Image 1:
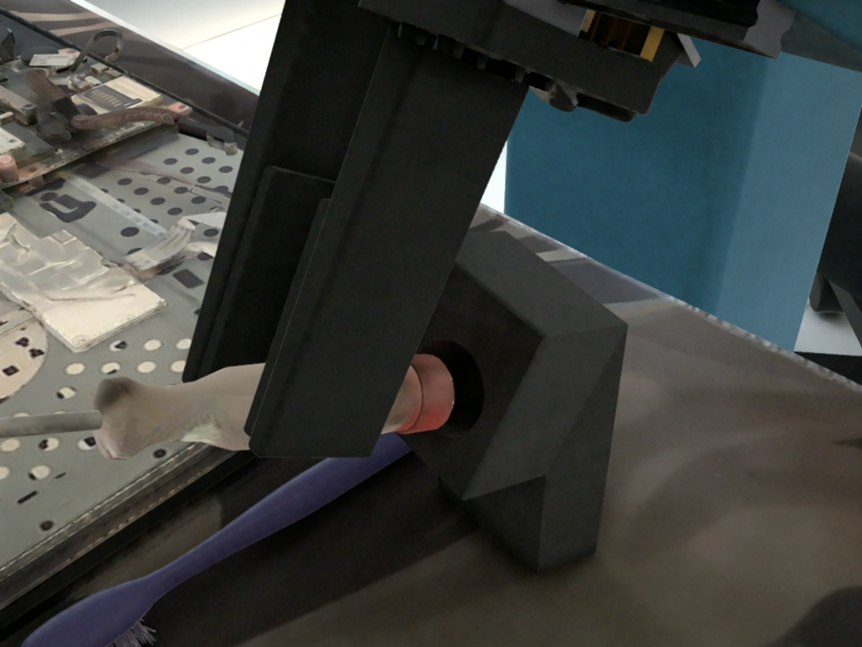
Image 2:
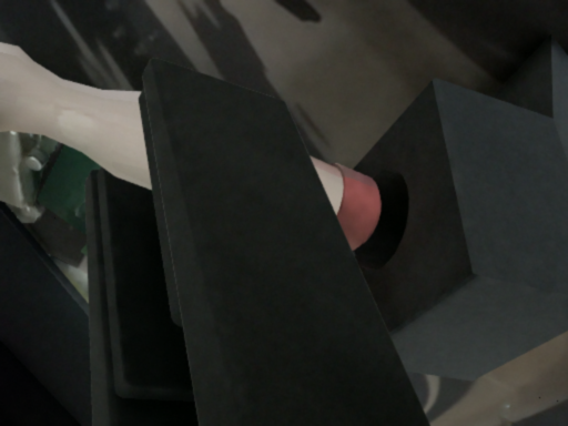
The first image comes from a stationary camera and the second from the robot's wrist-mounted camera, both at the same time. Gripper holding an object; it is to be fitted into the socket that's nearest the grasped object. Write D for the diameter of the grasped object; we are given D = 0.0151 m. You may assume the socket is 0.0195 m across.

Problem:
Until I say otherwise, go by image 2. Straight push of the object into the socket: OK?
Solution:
Not yet. Swing the object's back end 5° down in the image and 5° away from the camera, pivoting on its leading end. Then guide it straight in.
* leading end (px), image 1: (434, 391)
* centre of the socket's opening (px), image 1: (446, 388)
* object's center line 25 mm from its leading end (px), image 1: (330, 400)
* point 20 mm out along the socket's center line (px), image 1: (374, 401)
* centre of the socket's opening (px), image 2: (379, 219)
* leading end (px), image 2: (360, 216)
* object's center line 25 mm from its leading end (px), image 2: (243, 174)
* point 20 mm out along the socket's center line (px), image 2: (282, 195)
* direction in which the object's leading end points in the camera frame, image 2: [0.85, 0.28, 0.45]
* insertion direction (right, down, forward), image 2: [0.91, 0.21, 0.37]
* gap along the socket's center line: 3.8 mm
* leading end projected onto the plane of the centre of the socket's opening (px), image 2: (378, 220)
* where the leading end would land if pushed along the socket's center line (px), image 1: (447, 389)
